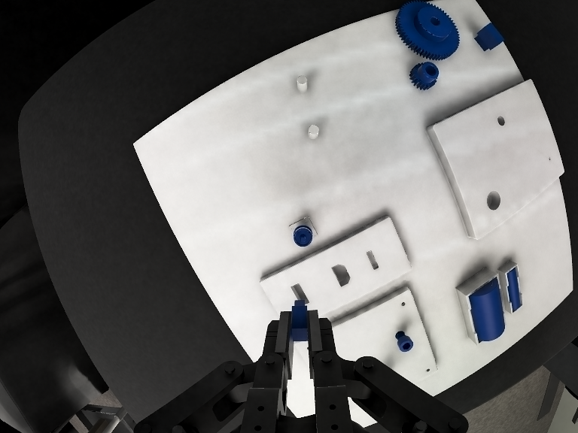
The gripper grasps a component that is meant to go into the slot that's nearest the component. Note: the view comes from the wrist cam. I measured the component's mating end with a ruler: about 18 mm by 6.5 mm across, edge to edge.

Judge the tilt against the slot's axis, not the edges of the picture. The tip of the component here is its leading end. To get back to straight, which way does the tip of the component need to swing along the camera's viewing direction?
Away from the camera

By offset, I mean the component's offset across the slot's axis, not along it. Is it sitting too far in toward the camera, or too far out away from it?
Too far in toward the camera

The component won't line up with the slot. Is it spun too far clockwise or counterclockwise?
It's spun 25° too far clockwise.
